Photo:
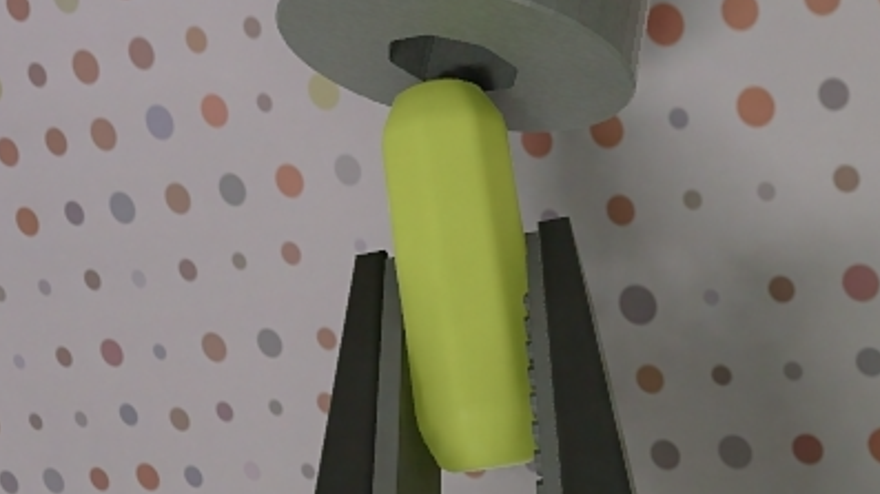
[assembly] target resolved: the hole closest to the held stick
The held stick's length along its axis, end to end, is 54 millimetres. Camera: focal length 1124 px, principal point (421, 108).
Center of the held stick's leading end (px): (436, 92)
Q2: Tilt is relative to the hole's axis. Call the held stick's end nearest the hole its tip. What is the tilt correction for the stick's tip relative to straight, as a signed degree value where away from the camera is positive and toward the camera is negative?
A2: -2°
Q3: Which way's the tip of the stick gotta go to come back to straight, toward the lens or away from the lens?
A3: Toward
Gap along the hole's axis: 2.9 mm
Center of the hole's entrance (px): (452, 65)
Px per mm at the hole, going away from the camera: 2.5
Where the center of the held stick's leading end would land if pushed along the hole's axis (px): (440, 74)
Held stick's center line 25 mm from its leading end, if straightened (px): (399, 254)
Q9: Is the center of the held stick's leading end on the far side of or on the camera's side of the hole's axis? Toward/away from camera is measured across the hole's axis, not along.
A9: Far side
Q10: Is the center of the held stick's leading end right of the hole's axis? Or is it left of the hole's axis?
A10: Left
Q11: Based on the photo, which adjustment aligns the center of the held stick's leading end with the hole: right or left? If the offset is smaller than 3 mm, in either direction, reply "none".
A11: none
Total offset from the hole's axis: 4.9 mm
